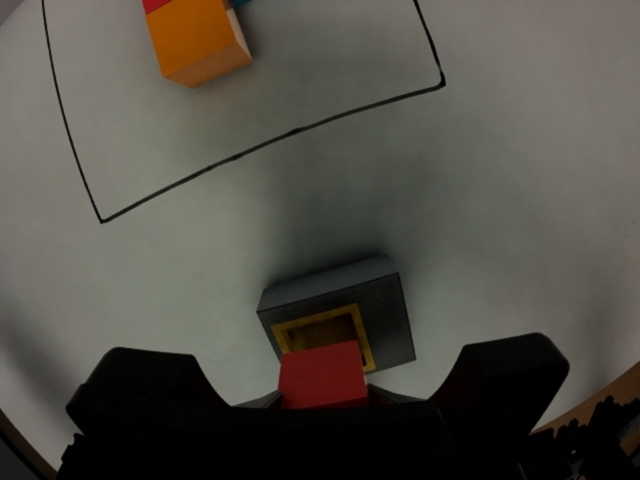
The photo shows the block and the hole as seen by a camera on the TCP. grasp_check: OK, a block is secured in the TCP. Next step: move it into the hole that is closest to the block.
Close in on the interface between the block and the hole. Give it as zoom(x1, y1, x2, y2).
zoom(240, 270, 420, 450)
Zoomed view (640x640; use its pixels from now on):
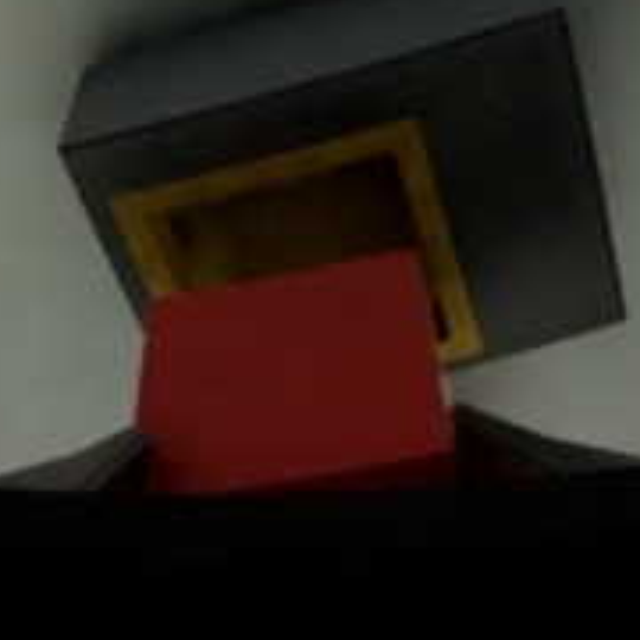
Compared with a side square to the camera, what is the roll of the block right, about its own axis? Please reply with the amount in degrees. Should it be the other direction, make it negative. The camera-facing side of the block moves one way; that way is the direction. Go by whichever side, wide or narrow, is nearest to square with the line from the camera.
-11
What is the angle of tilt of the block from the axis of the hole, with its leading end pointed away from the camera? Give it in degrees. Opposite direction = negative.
-2
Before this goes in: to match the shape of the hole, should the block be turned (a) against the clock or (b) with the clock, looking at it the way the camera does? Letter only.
a
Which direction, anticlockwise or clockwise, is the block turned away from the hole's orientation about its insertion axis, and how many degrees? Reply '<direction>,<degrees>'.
clockwise,3
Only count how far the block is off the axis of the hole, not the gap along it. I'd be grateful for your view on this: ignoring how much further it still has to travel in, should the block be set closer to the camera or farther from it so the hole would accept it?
closer
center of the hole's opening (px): (304,282)
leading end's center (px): (311,368)
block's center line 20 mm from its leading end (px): (316,463)
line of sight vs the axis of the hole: 37°
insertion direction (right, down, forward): [-0.01, -0.30, 0.95]
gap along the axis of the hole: 20 mm
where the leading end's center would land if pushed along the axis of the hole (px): (307,291)
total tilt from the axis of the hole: 2°
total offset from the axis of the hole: 2 mm
